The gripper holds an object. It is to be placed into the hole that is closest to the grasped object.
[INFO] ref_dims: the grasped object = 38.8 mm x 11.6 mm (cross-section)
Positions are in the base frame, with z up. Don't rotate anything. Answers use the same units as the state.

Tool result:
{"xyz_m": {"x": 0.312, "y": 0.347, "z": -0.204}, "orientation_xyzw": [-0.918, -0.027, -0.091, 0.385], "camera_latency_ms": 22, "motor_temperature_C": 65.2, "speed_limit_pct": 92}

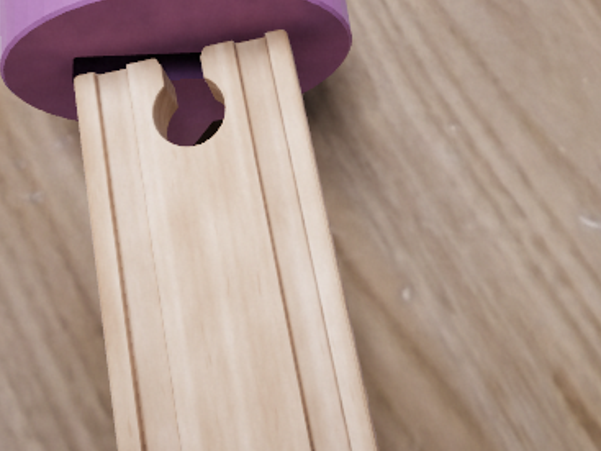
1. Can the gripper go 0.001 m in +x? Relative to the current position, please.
{"x": 0.001, "y": 0.000, "z": 0.000}
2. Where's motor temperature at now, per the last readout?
65.2 C
